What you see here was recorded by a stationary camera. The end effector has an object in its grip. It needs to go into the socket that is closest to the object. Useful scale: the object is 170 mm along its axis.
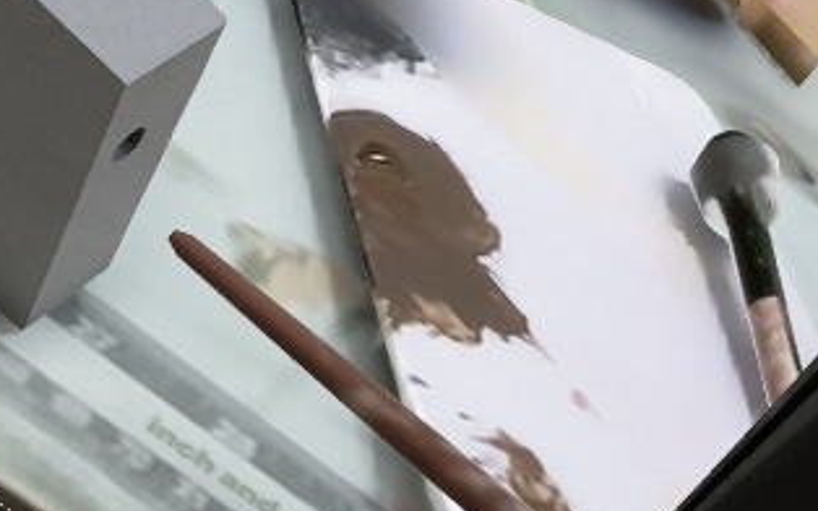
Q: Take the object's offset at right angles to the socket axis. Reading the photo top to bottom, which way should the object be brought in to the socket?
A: Toward the top
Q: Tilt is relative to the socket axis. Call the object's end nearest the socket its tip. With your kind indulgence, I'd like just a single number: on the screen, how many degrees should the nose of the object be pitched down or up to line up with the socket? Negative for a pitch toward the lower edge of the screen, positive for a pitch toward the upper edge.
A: +3°
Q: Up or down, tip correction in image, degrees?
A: Up 3°
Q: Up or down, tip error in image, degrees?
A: Down 3°
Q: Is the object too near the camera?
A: Yes
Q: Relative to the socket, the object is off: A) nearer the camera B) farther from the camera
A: A
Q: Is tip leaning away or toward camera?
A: away
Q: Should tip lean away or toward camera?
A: toward
